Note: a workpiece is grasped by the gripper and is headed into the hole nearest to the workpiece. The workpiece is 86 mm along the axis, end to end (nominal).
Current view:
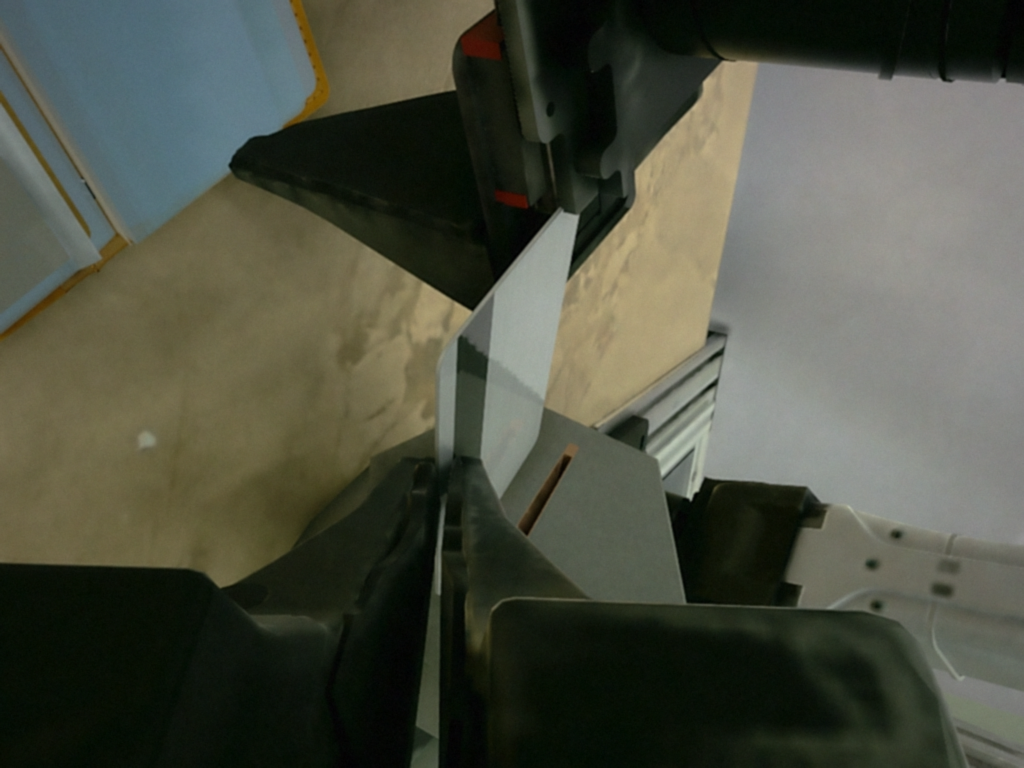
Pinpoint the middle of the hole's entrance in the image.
(521, 532)

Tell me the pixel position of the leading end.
(490, 512)

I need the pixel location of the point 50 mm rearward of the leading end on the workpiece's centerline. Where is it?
(504, 389)

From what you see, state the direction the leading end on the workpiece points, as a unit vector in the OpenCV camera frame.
[-0.08, 0.64, 0.77]

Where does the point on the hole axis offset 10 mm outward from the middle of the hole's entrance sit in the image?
(525, 514)

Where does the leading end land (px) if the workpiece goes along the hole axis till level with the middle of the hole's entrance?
(489, 521)

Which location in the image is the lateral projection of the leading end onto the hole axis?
(523, 523)

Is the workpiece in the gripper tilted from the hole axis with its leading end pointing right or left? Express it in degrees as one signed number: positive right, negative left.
1

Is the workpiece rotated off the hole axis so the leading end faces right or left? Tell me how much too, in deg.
right, 1°

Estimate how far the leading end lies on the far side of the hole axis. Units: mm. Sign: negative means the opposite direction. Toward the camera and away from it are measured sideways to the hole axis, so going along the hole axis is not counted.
1.6

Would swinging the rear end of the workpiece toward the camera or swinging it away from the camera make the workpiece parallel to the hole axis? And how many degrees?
toward, 1°
